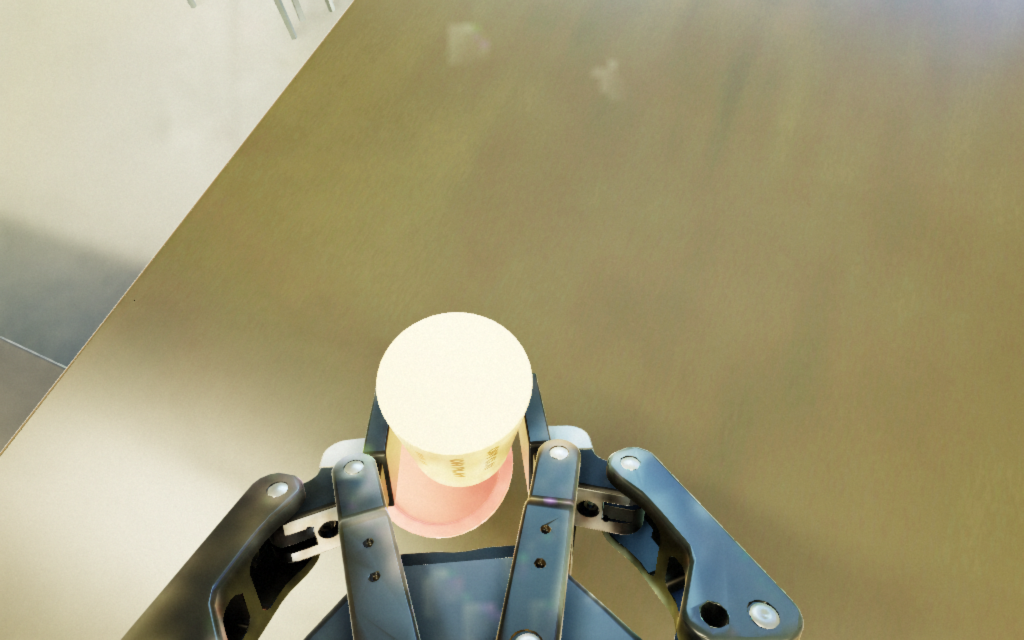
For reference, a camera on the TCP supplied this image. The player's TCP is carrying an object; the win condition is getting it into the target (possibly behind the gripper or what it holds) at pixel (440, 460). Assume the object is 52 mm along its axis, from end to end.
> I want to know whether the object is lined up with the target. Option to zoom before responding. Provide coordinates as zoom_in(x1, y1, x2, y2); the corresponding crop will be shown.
zoom_in(290, 270, 610, 590)
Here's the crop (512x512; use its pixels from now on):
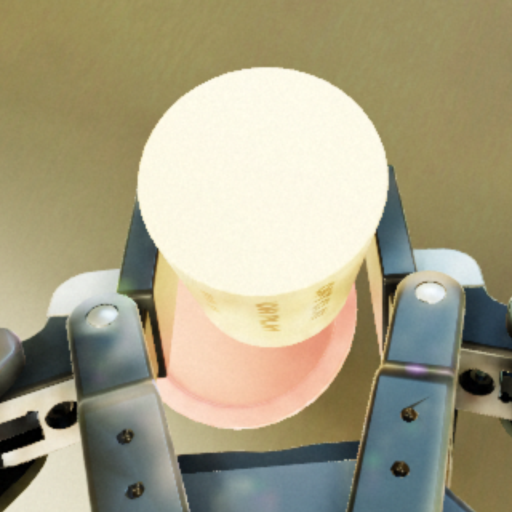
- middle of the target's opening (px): (240, 304)
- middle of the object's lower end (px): (273, 266)
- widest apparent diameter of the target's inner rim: 203 px
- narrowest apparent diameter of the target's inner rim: 189 px
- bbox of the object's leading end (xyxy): [192, 192, 354, 348]
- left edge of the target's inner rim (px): (143, 304)
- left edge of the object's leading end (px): (192, 265)
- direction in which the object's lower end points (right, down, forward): [-0.04, 0.51, 0.86]
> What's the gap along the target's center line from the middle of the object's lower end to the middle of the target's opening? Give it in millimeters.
Can't tell exactly from nearly end-on: about 0 to 22 mm. A look from the side would settle it.
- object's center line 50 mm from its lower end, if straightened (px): (243, 210)
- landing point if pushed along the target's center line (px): (275, 270)
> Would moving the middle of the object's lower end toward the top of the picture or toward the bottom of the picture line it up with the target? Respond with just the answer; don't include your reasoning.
down
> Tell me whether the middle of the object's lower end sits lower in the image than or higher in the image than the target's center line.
higher
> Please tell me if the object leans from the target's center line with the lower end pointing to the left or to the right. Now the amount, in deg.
left, 4°
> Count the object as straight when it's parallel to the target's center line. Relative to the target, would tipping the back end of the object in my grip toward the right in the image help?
No
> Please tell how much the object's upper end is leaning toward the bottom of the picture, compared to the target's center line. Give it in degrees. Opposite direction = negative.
-7
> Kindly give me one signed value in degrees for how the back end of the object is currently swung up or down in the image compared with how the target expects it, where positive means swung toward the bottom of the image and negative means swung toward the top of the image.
-7°
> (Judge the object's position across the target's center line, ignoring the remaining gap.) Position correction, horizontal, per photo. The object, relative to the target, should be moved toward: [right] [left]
Left
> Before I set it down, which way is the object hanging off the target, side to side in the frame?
Right
